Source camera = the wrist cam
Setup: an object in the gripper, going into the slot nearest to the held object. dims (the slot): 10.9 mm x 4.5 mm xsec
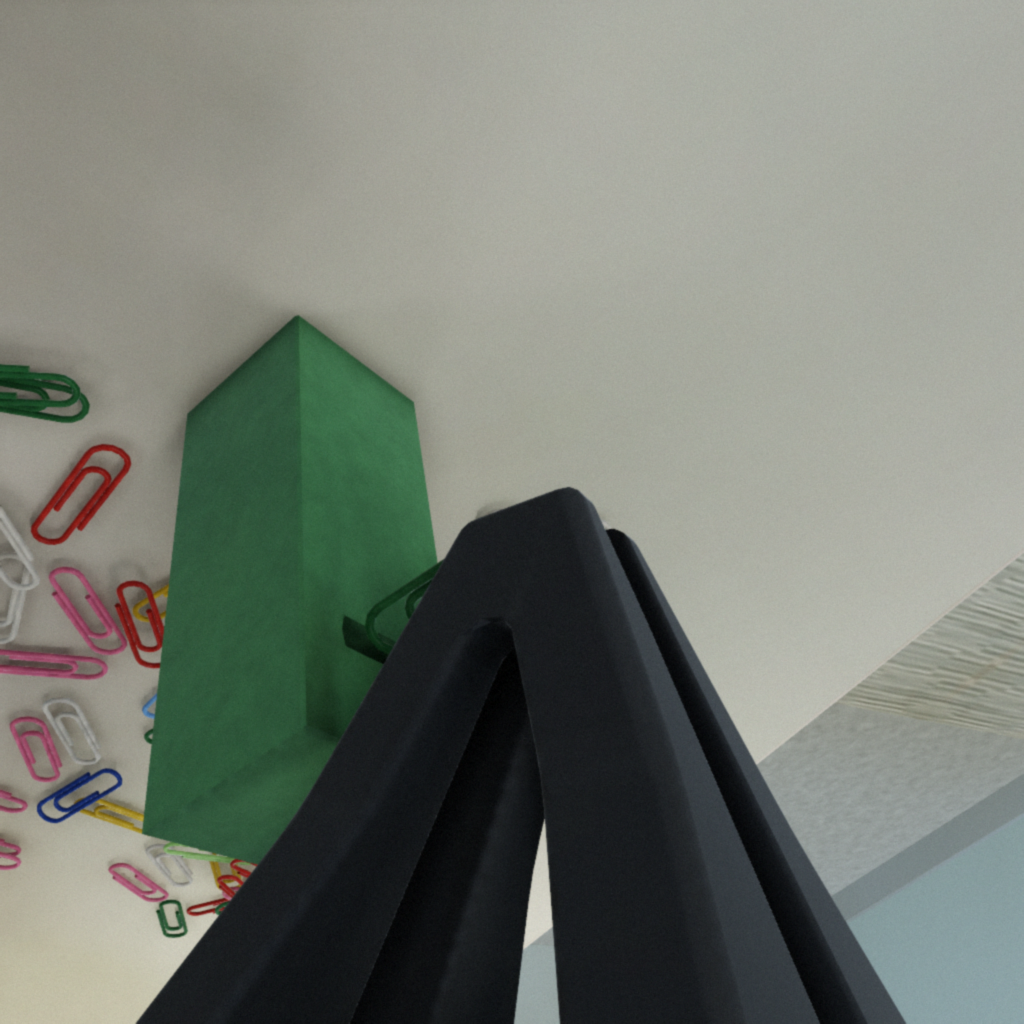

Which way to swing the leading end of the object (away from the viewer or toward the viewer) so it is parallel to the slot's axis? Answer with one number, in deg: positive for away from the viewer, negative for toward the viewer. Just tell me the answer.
2
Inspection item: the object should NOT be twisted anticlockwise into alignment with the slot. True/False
False
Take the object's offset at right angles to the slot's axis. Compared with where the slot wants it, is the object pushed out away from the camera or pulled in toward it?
Pulled in
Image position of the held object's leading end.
[373, 643]
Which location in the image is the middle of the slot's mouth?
[376, 646]
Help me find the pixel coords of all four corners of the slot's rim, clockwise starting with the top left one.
[341, 613], [406, 647], [410, 677], [342, 644]
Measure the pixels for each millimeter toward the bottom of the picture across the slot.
8.4
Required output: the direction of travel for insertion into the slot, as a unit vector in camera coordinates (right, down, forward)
[-0.76, 0.53, 0.38]
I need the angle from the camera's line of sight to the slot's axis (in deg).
57 degrees
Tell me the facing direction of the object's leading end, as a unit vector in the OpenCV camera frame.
[-0.78, 0.52, 0.34]
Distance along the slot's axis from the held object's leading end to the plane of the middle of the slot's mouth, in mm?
2.5 mm
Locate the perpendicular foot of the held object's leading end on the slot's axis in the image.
[391, 635]
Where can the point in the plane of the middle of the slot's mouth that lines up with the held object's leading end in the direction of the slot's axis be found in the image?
[357, 653]
